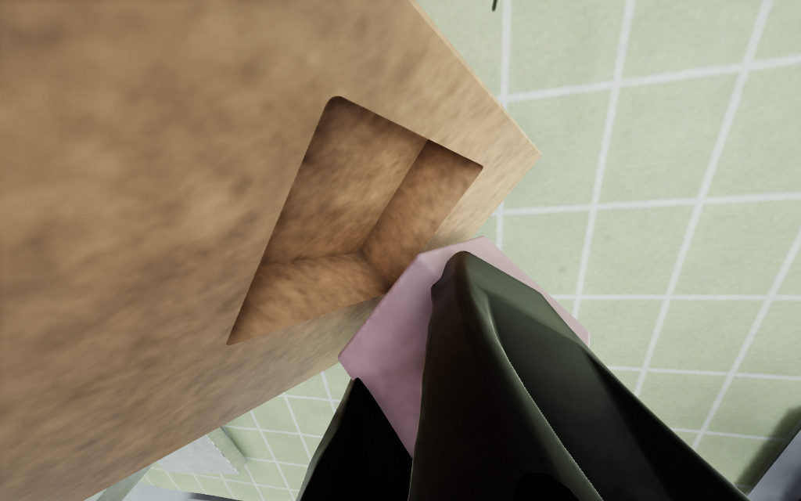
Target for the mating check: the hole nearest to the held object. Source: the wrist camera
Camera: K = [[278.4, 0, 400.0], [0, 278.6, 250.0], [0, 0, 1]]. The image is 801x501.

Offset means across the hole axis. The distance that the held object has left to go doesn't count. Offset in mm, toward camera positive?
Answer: -24.4 mm
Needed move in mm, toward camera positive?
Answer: 24.4 mm
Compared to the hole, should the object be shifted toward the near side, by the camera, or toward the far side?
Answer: Toward the near side, 24.4 mm.
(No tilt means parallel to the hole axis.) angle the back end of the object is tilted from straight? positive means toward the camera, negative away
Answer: -3°
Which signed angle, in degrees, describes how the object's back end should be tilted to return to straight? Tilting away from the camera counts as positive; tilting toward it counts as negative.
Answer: -3°
